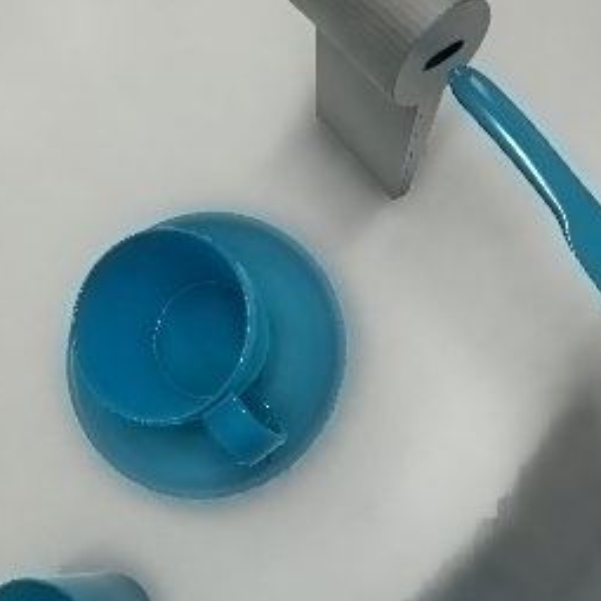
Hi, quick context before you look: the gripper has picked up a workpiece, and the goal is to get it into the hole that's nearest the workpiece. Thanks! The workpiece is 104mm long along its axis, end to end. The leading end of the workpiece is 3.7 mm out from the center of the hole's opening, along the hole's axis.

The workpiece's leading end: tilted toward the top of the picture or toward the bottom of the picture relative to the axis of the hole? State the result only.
up
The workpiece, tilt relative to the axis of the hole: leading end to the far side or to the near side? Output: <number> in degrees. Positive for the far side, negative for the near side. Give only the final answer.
-5
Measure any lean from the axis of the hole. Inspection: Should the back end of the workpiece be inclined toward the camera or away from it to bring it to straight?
The back end should be inclined 5° toward the camera.
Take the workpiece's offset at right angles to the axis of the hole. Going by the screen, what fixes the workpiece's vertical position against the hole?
Bring it higher
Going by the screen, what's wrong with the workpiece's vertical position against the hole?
It's low
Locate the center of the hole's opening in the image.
(444, 54)
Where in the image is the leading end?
(453, 68)
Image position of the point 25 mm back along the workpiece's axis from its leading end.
(519, 139)
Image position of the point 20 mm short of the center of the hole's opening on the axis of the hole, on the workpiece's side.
(498, 106)
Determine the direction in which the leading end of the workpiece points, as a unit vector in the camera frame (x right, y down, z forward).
[-0.53, -0.75, 0.40]
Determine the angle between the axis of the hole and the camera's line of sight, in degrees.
68
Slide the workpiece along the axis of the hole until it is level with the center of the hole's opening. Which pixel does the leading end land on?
(443, 59)
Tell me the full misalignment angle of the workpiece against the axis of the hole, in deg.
6
